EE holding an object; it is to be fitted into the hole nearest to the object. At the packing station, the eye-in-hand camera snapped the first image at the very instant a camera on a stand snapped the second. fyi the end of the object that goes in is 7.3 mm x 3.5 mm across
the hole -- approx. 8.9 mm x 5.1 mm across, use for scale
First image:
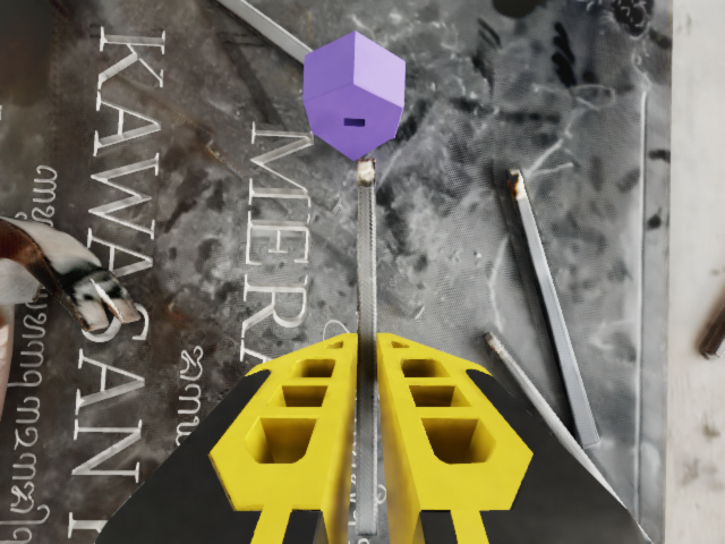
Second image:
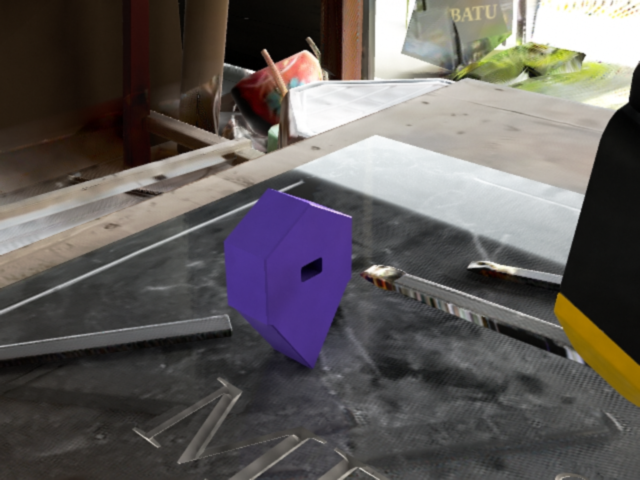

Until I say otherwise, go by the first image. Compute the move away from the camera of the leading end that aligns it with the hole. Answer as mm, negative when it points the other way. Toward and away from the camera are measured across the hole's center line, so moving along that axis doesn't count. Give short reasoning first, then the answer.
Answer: The first image: leading end at [366, 158], hole at [353, 122]
The second image: leading end at [366, 270], hole at [311, 269]
Let g be the gap along the axis, d the offset away from the first image's camera, and s the offset to the right in the first image
s ≈ 5.5 mm
In the first image it looks 11.6 mm out along the axis: 0.86 g + 0.51 d - 0.01 s = 11.6
In the second image it looks -6.0 mm across the axis (down is positive): 0.79 d - 0.61 s = -6.0
Solving: g = 15.5 mm, d = -3.3 mm
Answer: 3.3
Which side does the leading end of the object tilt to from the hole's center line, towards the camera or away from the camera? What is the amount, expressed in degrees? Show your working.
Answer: If it were straight, the object would be seen about 65° from end-on
It's seen about 64° from end-on
Its tail end leans 65 - 64 = 1° towards the camera, so its leading end points away from the camera
Answer: 1 degree away
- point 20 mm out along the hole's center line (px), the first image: [352, 173]
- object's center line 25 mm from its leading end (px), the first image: [366, 224]
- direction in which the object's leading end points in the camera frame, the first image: [0.00, -1.00, 0.04]
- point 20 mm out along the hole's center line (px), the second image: [366, 293]
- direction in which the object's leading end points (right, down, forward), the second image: [-0.76, -0.27, 0.59]
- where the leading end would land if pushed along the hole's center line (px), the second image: [324, 252]
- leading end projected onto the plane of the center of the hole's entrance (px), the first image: [368, 118]
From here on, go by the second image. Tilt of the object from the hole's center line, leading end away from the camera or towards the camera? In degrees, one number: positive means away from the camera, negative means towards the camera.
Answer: -1
